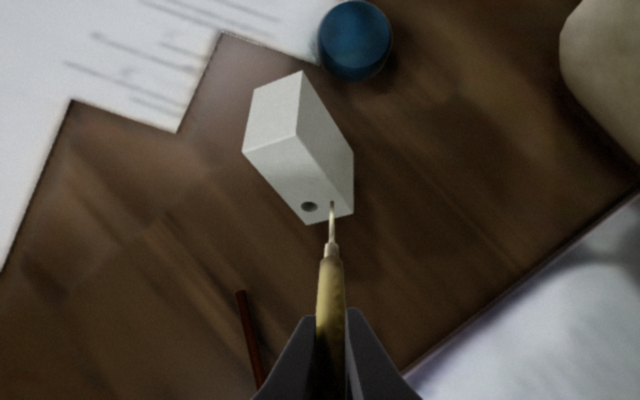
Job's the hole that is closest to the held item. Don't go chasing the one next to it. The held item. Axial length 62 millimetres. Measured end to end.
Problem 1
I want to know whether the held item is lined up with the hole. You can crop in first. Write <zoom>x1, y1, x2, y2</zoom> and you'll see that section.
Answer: <zoom>300, 180, 410, 290</zoom>
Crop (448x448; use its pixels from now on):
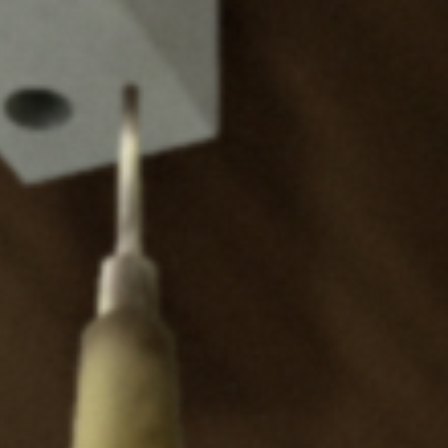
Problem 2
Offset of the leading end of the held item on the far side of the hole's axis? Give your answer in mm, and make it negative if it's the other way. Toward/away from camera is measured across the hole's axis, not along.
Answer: -5.3
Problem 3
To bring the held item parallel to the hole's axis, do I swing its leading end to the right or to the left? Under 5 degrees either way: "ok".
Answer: ok
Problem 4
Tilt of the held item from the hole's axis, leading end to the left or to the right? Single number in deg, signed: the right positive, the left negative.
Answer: -1
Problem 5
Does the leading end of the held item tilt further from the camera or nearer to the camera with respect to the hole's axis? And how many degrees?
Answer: Nearer, 2 degrees
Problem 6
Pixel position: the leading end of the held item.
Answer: x=130, y=82
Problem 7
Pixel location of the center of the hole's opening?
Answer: x=38, y=109
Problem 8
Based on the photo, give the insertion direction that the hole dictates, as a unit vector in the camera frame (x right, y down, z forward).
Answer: [0.04, -0.79, 0.61]
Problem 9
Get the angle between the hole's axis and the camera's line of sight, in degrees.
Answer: 53 degrees
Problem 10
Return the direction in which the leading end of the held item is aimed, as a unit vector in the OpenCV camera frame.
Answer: [0.02, -0.81, 0.59]
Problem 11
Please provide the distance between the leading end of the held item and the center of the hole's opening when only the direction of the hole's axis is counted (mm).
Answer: 0.9 mm
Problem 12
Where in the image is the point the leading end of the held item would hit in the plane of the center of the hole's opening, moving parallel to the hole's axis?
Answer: x=131, y=73
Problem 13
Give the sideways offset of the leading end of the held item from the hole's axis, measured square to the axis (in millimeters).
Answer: 8.9 mm
